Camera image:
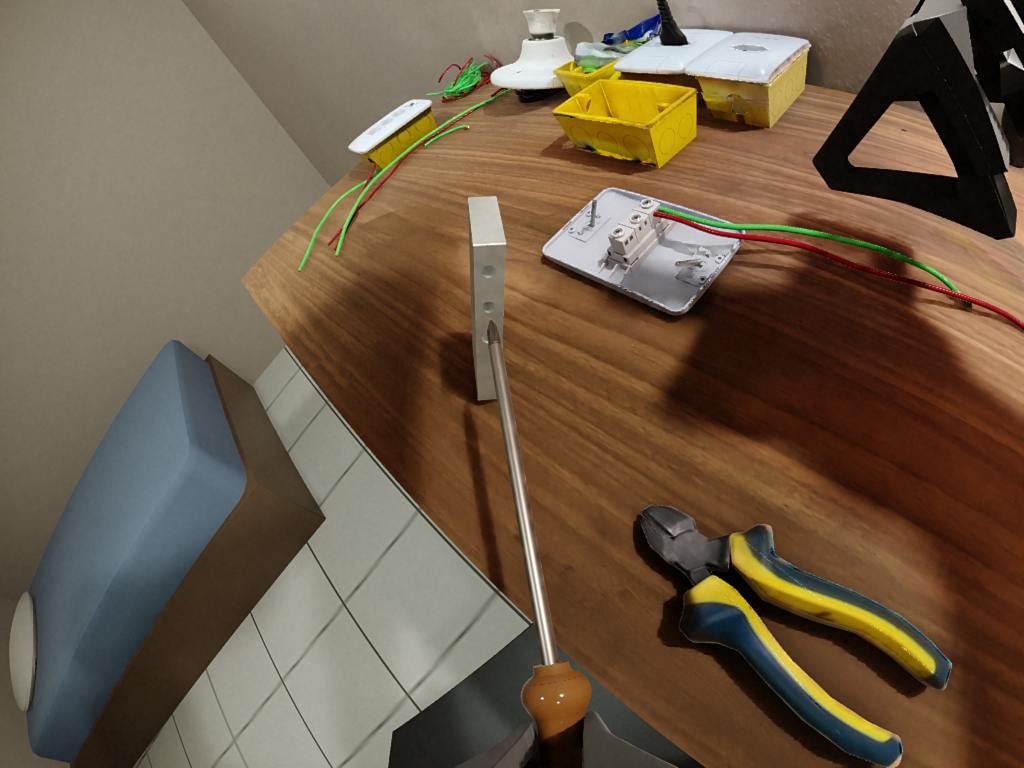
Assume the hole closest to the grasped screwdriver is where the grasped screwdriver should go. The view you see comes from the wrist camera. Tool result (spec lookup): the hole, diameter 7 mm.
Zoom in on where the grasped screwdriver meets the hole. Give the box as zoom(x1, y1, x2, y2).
zoom(430, 280, 530, 380)
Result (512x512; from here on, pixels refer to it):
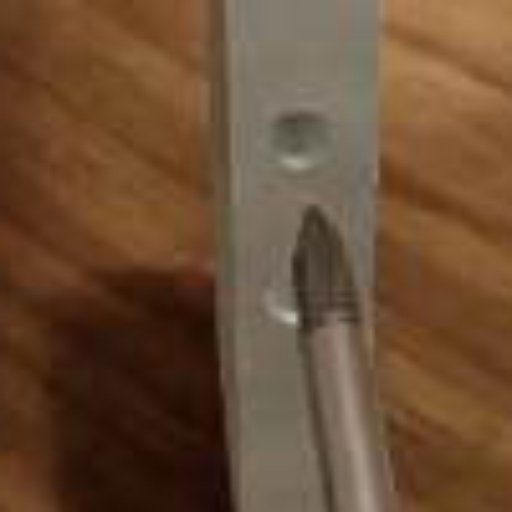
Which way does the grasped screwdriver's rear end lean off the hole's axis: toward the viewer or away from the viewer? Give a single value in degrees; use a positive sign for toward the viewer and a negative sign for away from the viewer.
-8
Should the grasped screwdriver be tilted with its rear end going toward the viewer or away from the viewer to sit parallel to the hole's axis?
Toward
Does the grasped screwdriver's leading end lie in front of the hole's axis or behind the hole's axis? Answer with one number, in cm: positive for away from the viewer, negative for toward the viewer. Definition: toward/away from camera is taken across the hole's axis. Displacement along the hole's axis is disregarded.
-0.01
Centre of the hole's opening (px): [300, 139]
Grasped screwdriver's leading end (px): [310, 206]
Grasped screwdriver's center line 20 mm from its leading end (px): [341, 392]
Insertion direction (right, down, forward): [-0.13, -0.78, 0.61]
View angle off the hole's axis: 43°
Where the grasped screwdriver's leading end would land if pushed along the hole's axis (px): [300, 138]
